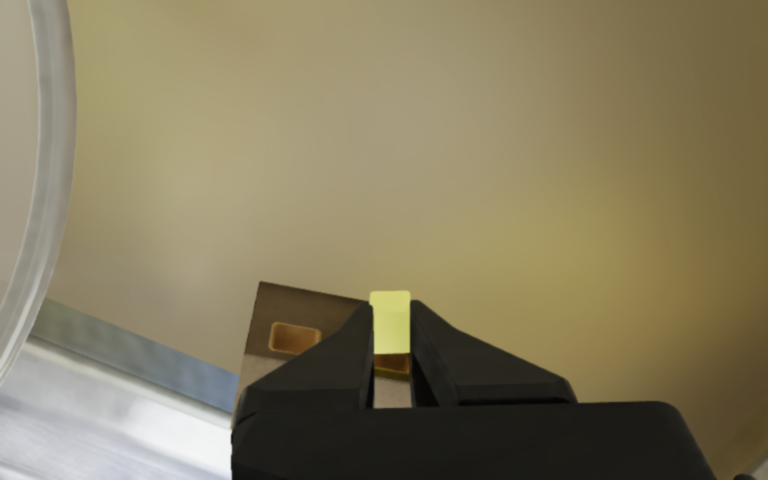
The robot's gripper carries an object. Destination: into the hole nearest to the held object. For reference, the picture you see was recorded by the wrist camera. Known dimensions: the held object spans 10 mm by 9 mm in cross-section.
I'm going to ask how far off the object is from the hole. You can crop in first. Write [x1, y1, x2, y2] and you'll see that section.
[300, 260, 460, 420]
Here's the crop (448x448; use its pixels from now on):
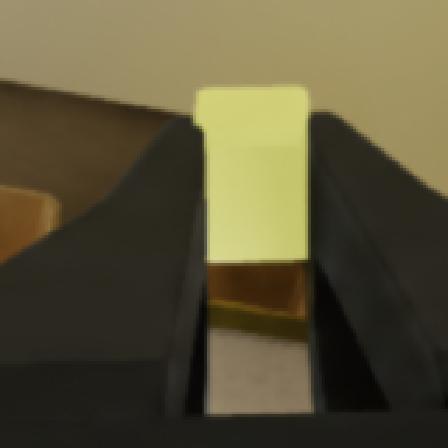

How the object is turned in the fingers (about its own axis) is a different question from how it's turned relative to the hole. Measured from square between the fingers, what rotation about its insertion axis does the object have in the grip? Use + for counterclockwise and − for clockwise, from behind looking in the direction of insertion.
-3.8°

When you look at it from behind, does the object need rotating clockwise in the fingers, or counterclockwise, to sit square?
counterclockwise

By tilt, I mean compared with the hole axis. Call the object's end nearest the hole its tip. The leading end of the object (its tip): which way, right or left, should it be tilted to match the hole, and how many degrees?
Left, 16.0°

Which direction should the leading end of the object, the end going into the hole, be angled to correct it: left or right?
left

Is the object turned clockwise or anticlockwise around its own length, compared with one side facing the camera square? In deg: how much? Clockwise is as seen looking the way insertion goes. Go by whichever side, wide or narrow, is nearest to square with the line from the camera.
Clockwise, 3.2 degrees

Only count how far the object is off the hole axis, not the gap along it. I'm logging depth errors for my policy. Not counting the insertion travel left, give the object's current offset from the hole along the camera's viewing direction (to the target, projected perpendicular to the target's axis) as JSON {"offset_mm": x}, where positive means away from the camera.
{"offset_mm": -4.5}

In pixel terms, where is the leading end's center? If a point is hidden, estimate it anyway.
[257, 237]

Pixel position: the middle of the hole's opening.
[257, 271]

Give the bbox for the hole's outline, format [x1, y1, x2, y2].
[196, 225, 321, 319]

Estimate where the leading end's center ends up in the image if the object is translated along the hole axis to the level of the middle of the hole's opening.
[239, 297]

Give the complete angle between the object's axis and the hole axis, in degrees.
16.2 degrees
